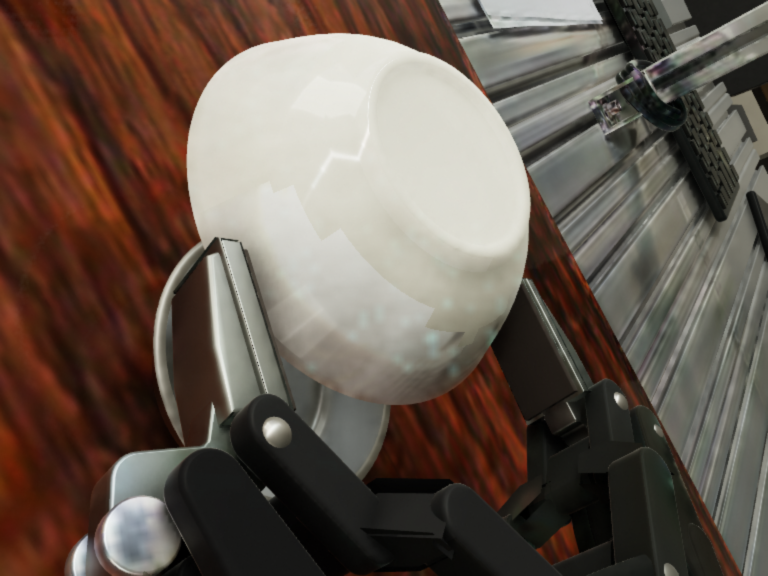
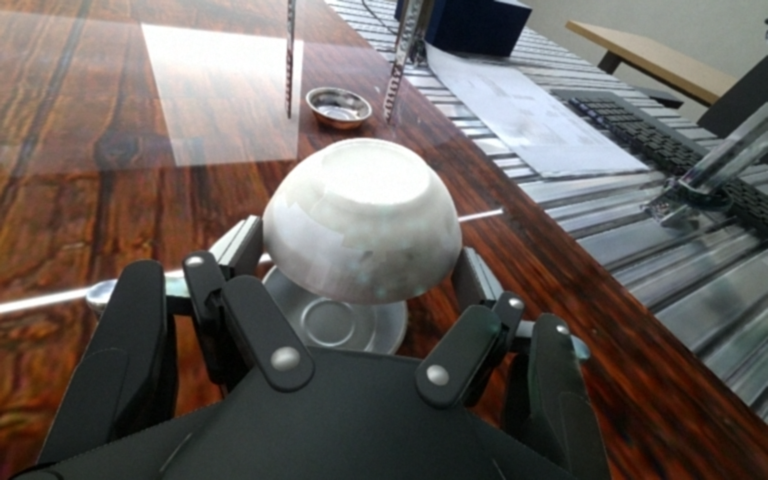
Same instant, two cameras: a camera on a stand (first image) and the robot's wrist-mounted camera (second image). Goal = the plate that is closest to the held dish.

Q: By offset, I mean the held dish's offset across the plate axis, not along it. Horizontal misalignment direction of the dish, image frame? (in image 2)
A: right

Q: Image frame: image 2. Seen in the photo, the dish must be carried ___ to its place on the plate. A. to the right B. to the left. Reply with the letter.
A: B

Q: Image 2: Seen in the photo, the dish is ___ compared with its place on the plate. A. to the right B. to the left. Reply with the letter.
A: A

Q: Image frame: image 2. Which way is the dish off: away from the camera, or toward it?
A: away

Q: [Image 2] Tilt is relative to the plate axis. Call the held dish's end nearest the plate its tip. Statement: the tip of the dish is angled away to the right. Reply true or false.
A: true

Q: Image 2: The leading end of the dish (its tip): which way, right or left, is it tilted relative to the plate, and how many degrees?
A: Right, 5°

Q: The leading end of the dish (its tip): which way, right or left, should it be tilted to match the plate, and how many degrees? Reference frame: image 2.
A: Left, 5°
